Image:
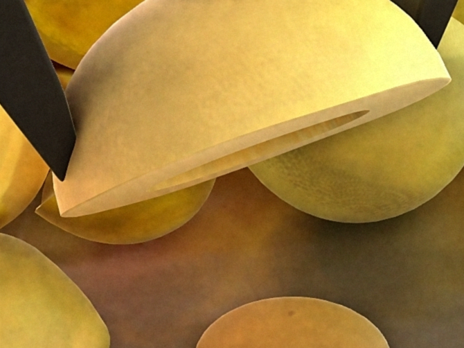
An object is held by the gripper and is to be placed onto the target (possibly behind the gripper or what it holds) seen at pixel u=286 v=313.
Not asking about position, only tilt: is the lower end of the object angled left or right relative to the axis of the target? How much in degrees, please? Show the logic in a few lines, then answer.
Lower end at (259, 154)
20 mm back along its center line: (218, 42)
If it were straight, that would be at (241, 39)
The difference has a component of 23.9 px left
At about 6.14 px/mm, that's 23.9 / 6.14 = 3.9 mm
Its upper end leans asin(3.9 / 20) = 11° that way, so its lower end points right
So: right, 11 degrees
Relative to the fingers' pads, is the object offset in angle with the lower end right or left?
right
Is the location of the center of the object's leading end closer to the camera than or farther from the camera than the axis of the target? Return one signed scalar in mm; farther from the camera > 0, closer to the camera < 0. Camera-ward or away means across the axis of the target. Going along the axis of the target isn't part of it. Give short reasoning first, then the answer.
Lower end at (259, 154), target at (286, 313)
Gap along the axis ≈ 33.8 mm
Pushed straight on, it lands at (282, 303)
Its miss has a component of 10.2 px farther from the camera
Scale that way ≈ 3.15 px/mm
Offset = 10.2 / 3.15 = 3.2 mm
So: +3.2
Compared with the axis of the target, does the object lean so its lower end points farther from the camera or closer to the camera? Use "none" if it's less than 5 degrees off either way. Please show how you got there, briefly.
If it were straight, the object would be seen about 63° from end-on
It's seen about 95° from end-on
Its upper end leans 95 - 63 = 32° farther from the camera, so its lower end points closer to the camera
So: closer
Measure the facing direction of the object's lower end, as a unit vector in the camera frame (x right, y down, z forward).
[0.33, 0.94, 0.11]
